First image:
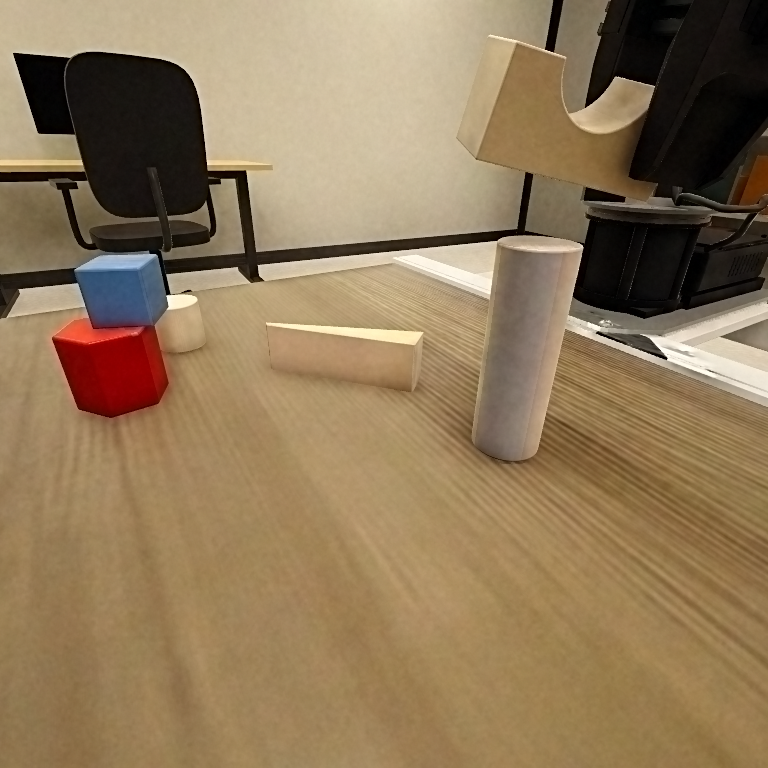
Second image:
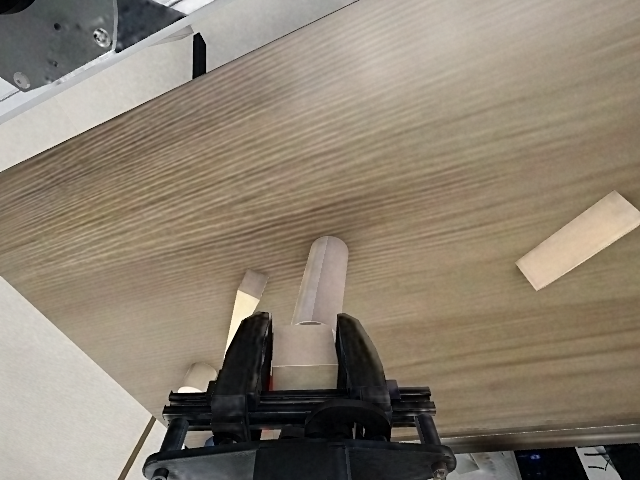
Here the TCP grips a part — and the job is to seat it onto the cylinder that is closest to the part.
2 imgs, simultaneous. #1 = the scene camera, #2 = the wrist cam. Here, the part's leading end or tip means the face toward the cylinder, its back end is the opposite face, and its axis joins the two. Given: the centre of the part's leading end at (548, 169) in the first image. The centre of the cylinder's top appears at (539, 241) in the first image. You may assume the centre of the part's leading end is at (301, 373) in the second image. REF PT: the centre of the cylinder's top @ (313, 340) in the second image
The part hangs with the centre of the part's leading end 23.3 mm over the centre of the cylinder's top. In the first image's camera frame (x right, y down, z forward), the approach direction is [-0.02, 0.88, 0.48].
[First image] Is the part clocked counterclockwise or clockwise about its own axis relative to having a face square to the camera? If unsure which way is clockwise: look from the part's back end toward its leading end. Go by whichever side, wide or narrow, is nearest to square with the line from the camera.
counterclockwise
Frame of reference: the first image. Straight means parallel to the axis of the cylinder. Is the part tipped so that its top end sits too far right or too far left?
right
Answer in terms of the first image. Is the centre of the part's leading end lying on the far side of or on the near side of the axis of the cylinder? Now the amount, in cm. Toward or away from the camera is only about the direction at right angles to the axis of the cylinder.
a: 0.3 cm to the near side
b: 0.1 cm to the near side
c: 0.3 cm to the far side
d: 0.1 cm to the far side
c
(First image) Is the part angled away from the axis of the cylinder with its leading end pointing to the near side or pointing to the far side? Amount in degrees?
far side, 7°
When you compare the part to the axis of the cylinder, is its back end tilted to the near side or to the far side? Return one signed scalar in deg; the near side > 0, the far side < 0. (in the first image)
7
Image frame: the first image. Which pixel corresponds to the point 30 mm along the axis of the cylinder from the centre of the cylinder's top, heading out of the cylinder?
(556, 147)
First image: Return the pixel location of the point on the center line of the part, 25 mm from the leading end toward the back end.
(586, 83)
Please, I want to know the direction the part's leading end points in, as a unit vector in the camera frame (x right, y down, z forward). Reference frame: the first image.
[-0.23, 0.75, 0.62]
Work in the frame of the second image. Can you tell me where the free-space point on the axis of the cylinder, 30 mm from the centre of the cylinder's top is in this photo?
(304, 385)
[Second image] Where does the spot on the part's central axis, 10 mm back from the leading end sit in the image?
(302, 387)
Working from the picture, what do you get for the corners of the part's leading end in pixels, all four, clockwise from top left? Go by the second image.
(273, 325), (331, 324), (325, 415), (273, 417)
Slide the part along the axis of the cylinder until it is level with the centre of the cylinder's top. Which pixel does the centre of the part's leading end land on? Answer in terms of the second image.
(308, 339)
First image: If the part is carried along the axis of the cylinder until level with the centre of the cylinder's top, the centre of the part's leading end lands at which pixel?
(536, 240)
